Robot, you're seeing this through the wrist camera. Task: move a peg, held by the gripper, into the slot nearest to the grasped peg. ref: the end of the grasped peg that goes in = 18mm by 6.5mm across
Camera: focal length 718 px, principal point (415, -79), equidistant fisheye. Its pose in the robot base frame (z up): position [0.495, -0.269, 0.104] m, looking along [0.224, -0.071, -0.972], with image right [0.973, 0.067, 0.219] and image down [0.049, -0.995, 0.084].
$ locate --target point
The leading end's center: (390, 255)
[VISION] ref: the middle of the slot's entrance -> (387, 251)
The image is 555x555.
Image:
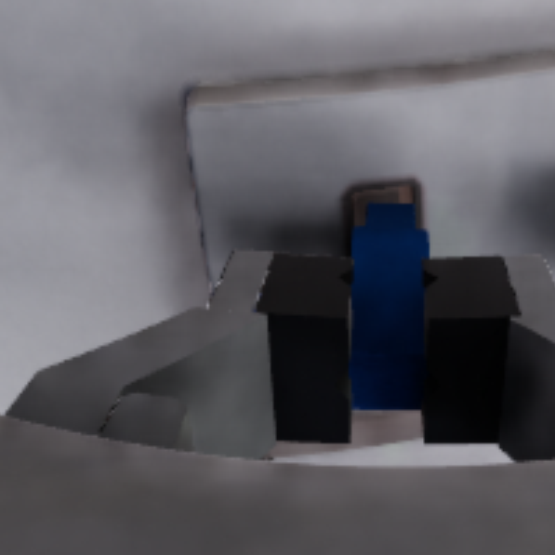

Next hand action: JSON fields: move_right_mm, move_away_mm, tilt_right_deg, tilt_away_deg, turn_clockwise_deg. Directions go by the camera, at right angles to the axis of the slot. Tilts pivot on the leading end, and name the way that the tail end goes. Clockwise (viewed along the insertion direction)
{"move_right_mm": -0.3, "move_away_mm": -0.1, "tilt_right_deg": 12, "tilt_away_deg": 0, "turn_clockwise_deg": -3}
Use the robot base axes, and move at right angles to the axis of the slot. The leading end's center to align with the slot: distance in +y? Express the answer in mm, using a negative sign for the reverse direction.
0
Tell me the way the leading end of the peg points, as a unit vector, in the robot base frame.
[0.19, 0.07, -0.98]
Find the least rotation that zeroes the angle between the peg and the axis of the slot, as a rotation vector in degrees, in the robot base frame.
[-4, 11, 0]
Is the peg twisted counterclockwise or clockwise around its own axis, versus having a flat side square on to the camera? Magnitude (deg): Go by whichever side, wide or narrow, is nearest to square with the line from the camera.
counterclockwise, 0.1°
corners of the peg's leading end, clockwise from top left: (367, 202), (414, 202), (412, 303), (368, 303)
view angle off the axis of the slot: 32.6°
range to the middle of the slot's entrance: 10.5 cm
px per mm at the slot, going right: 7.1
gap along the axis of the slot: 1 mm
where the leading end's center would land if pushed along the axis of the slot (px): (388, 251)
